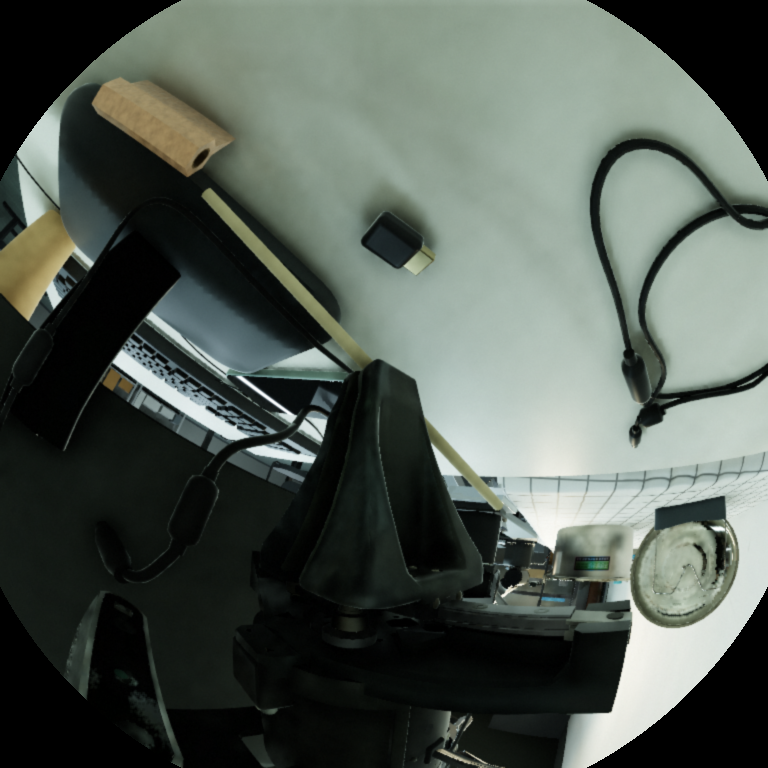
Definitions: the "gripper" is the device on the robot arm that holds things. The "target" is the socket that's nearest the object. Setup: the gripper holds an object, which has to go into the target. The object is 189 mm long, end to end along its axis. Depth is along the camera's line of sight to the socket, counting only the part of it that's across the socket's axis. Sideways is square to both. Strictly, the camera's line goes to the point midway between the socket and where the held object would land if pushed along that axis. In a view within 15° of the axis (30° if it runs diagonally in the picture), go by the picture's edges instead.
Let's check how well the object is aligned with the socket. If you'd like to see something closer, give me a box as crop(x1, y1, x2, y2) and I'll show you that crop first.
crop(120, 100, 270, 250)
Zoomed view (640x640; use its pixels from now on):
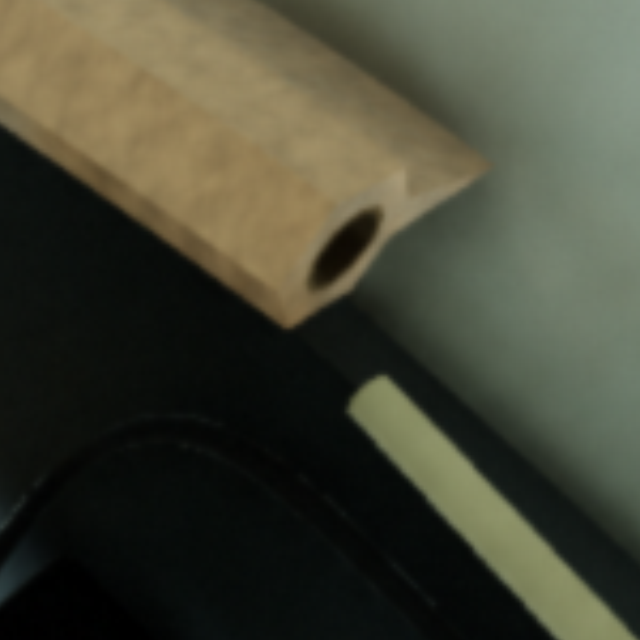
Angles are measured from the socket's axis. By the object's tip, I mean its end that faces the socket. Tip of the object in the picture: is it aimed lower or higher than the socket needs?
higher
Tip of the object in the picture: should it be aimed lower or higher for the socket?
lower
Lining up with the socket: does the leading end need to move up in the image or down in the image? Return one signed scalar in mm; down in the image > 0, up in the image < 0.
-8.4
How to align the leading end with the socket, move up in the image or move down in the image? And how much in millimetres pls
up, 8.4 mm
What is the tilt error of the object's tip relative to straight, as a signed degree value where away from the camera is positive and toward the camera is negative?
+13°
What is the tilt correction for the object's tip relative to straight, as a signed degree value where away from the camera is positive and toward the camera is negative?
-13°
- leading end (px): (369,396)
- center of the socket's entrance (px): (345,248)
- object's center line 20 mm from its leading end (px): (509,545)
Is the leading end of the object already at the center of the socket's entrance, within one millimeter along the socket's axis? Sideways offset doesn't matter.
no
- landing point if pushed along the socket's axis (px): (277,327)
